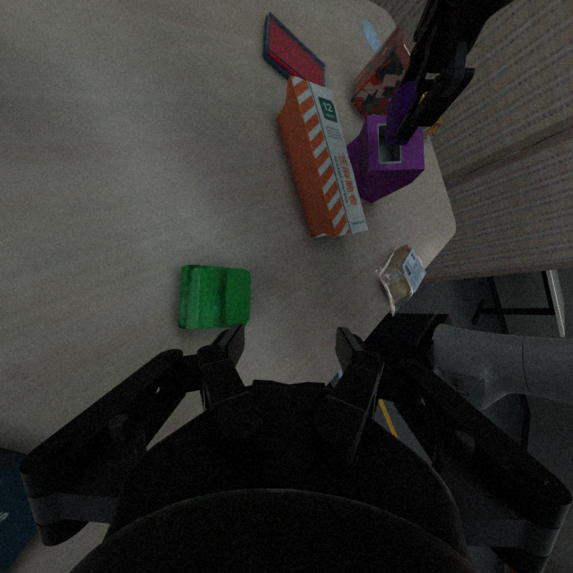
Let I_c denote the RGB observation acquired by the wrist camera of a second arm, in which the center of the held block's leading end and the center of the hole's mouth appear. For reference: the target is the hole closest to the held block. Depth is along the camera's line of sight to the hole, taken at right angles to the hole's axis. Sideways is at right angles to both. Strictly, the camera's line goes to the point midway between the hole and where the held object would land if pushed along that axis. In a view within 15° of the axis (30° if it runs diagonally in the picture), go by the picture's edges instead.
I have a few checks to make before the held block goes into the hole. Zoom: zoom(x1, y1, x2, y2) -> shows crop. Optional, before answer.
zoom(330, 80, 430, 180)
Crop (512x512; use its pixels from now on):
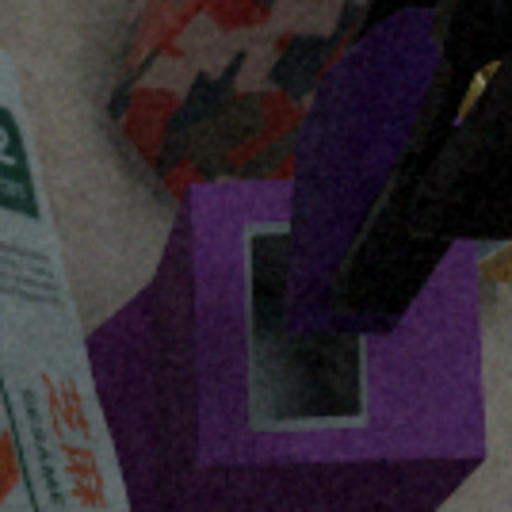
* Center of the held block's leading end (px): (342, 238)
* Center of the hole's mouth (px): (305, 324)
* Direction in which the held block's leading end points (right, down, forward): [0.08, 0.09, 0.99]
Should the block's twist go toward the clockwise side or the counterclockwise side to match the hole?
counterclockwise
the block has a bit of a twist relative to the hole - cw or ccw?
cw
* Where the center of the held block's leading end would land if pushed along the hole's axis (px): (290, 330)
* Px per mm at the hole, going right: 3.1
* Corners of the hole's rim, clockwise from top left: (250, 234), (354, 229), (362, 416), (256, 419)
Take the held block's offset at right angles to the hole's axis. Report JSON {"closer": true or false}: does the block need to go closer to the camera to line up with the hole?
{"closer": false}
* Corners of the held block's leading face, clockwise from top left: (293, 140), (403, 141), (392, 338), (281, 335)
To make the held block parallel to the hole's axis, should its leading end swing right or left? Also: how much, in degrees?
Left, 2 degrees
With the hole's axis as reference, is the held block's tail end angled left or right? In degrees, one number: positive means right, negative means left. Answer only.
-2
